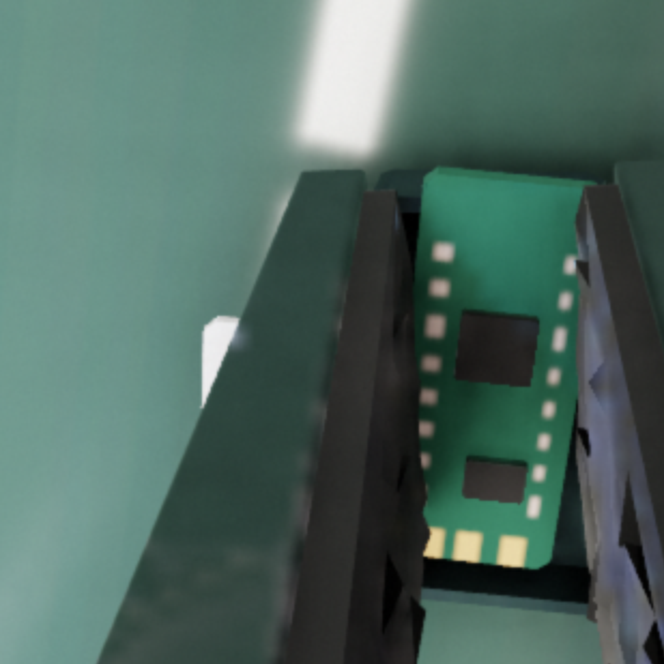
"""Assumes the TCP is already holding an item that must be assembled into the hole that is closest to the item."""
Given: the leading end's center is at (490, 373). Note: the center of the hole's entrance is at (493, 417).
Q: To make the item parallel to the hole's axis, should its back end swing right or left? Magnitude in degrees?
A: 7.3° left
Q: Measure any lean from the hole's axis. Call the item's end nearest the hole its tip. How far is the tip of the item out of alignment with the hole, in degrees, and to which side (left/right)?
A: 7.3 degrees, left
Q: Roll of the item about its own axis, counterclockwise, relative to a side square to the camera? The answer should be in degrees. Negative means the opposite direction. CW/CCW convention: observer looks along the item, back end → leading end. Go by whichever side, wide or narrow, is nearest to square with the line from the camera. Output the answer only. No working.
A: -8.0
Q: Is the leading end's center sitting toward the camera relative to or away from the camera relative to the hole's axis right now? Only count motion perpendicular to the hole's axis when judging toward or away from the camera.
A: toward
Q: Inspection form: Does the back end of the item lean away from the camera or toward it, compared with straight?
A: The back end leans 2.6° toward the camera.
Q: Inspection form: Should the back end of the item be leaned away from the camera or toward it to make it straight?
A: The back end should be leaned 2.6° away from the camera.
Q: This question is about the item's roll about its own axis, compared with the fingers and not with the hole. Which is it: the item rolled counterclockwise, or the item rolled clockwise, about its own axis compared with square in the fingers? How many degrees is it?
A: 8.3° clockwise
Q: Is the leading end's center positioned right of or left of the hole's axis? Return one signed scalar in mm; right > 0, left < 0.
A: -0.7
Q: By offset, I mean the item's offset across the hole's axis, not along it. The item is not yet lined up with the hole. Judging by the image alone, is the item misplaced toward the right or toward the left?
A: Toward the left
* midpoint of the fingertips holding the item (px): (495, 348)
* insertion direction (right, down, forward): [0.21, -0.37, 0.90]
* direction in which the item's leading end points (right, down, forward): [0.08, -0.35, 0.93]
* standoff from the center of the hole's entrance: 1.3 mm
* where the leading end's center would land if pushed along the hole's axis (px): (492, 361)
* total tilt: 7.8°
